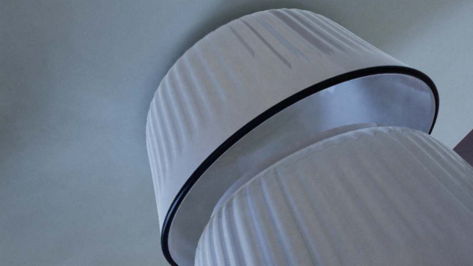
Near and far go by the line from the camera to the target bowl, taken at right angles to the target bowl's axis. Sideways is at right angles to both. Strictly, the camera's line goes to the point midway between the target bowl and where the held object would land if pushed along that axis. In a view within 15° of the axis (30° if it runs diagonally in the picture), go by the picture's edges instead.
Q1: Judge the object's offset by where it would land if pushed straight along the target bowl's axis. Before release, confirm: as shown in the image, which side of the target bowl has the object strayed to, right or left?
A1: Left

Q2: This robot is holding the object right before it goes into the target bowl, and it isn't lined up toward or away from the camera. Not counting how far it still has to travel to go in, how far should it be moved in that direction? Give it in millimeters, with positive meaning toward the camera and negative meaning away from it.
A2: -10.5 mm

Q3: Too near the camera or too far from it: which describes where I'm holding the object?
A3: Too near the camera.

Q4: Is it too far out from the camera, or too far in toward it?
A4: Too far in toward the camera, 10.5 mm.

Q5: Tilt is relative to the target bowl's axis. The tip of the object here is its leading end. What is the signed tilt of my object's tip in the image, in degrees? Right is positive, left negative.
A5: 5.5°

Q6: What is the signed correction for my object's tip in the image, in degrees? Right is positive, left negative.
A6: -5.5°

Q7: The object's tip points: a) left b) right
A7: b
